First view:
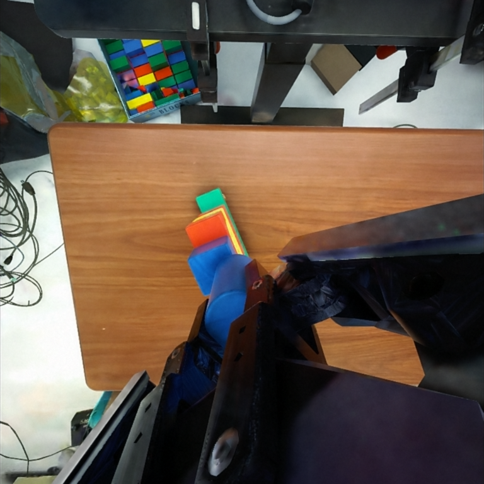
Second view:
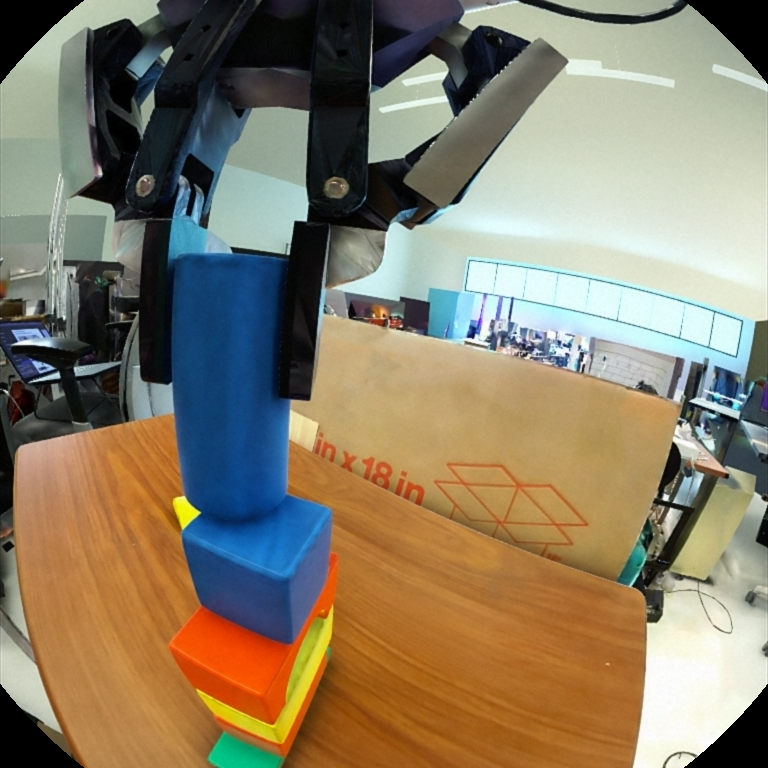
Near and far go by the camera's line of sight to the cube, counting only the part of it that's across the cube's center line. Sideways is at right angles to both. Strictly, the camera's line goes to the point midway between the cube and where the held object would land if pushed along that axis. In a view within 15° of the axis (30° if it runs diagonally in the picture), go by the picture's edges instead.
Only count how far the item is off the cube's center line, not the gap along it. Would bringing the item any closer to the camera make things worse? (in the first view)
No
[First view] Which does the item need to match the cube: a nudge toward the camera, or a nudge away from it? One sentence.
It needs a nudge toward the camera.
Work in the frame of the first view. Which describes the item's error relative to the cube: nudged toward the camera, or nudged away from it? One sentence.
It's nudged away from the camera.
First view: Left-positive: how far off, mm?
-15.0 mm
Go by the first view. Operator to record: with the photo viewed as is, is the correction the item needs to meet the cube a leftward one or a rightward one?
Leftward
